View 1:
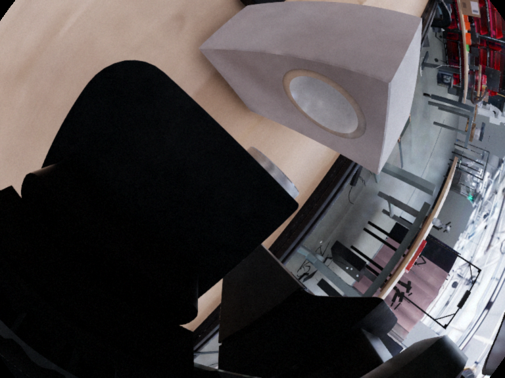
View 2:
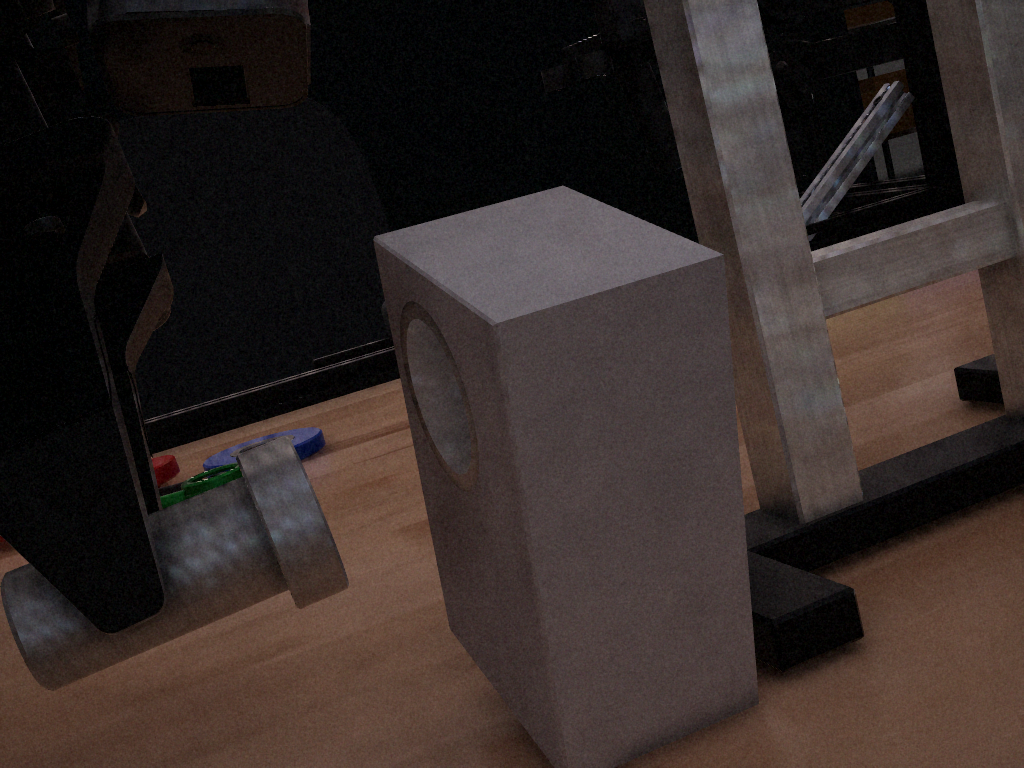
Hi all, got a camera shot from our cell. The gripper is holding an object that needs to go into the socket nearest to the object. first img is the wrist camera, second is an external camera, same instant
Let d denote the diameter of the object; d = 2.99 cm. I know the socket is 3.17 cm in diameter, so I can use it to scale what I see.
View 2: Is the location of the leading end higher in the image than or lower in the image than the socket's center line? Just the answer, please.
lower
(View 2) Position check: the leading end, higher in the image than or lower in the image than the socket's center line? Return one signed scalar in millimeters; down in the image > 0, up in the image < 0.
13.4
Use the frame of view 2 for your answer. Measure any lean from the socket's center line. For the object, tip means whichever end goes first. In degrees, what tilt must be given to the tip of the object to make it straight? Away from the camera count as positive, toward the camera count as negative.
+6°
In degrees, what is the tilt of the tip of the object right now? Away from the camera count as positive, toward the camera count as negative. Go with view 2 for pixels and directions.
-6°
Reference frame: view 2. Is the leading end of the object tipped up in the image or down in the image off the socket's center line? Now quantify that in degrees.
up, 4 deg
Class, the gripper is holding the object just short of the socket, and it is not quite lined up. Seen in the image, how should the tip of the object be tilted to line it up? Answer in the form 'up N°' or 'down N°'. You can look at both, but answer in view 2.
down 4°
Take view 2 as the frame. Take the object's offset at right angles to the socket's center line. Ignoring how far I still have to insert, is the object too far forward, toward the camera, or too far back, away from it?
It's too far forward.
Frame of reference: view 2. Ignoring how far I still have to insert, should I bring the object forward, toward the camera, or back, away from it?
I should bring it back.
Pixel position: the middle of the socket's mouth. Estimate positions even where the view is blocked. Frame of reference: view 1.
(322, 106)
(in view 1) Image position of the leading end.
(274, 169)
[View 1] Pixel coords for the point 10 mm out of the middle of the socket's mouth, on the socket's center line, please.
(309, 124)
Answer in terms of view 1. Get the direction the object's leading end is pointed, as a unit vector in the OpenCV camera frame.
[0.70, -0.71, -0.03]
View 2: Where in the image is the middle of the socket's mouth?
(437, 397)
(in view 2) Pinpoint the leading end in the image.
(318, 511)
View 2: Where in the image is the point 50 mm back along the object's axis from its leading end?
(47, 624)
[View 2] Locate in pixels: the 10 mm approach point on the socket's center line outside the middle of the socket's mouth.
(390, 412)
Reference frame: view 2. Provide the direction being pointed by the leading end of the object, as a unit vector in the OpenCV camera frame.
[0.90, -0.37, 0.22]
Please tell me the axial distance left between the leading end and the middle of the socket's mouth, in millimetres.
30.3 mm
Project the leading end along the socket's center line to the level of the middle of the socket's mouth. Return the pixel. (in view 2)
(470, 459)
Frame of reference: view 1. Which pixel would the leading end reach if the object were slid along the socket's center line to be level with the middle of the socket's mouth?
(313, 119)
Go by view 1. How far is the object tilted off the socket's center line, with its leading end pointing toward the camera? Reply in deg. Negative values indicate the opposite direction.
0
